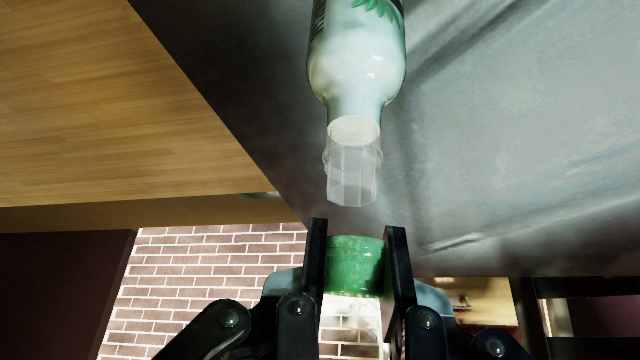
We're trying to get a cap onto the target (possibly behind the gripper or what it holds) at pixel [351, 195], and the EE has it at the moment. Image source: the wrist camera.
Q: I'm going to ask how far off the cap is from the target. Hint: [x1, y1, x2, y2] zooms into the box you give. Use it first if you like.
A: [240, 150, 440, 350]
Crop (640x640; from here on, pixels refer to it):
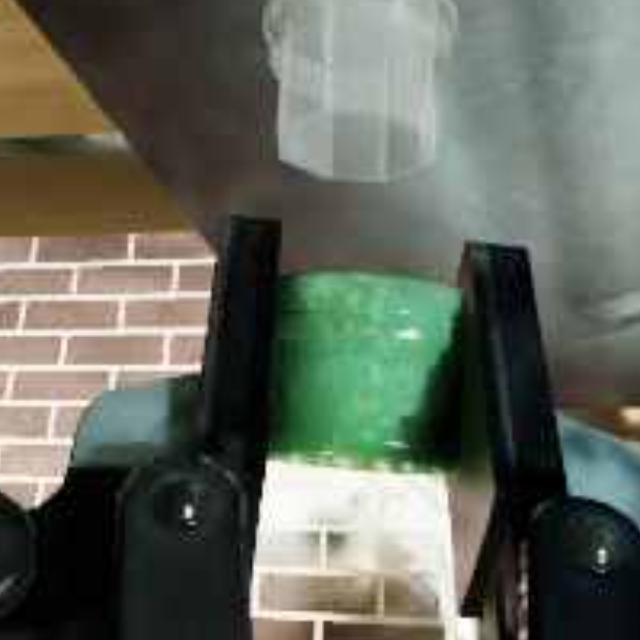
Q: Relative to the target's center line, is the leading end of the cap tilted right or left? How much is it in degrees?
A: right, 1°
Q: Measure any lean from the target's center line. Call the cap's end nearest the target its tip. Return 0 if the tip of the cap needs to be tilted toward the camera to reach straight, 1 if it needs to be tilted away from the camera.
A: 1
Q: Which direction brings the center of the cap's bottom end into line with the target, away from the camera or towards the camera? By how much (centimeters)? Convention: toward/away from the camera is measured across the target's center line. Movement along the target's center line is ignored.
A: towards, 0.2 cm
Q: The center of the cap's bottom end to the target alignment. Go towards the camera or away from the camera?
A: towards
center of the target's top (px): (355, 147)
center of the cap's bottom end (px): (364, 293)
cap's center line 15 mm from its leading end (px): (357, 422)
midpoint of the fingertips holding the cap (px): (363, 283)
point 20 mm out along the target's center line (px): (350, 299)
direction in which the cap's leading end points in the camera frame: [0.08, -0.94, 0.32]
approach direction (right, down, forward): [0.07, -0.87, 0.49]
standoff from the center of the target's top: 1.8 cm
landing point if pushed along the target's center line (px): (368, 155)
